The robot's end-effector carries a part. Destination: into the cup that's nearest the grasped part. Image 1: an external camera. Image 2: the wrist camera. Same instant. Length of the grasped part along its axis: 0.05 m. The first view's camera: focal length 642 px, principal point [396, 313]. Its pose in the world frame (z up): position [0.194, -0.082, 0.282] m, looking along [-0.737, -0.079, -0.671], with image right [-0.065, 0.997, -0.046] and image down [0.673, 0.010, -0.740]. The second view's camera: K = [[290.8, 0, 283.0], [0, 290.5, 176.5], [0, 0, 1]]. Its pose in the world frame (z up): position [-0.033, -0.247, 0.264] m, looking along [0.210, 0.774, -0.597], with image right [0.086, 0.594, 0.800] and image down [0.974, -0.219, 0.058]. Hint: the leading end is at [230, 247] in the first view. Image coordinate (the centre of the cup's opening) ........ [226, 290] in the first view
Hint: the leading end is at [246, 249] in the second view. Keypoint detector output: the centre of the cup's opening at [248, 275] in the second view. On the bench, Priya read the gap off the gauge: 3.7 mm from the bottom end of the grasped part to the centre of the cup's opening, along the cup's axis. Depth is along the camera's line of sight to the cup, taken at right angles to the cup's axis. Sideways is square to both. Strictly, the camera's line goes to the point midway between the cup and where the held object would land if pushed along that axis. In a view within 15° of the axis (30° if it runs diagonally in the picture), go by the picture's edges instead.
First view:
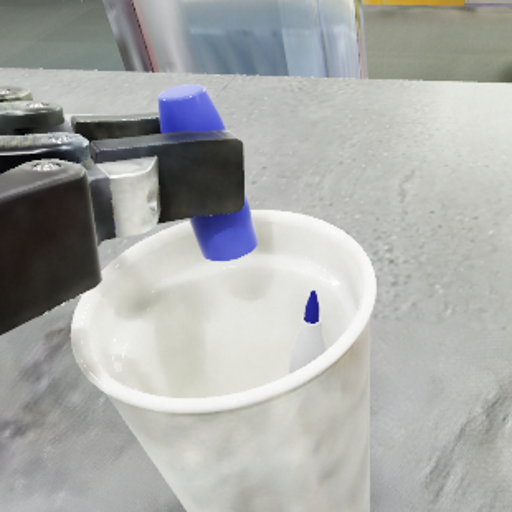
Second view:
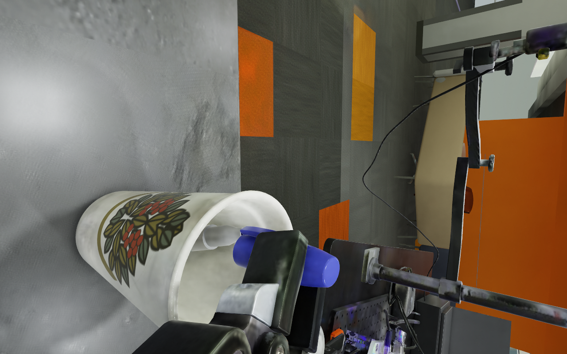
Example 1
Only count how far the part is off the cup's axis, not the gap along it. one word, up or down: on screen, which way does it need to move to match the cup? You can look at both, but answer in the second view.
down
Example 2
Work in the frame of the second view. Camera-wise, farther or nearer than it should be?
Nearer
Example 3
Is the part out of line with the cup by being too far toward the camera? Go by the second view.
Yes
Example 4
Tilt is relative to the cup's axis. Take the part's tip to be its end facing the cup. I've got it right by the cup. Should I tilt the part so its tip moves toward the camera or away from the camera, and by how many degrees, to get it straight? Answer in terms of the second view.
Tip toward the camera, 4°
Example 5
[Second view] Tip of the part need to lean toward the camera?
Yes
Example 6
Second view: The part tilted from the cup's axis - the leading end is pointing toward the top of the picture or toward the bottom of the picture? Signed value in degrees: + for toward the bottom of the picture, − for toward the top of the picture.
0
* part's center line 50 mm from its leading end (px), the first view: [181, 92]
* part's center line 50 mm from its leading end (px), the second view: [331, 272]
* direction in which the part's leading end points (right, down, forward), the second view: [-0.76, -0.02, 0.65]
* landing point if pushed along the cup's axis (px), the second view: [241, 247]
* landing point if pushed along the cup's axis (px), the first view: [232, 256]
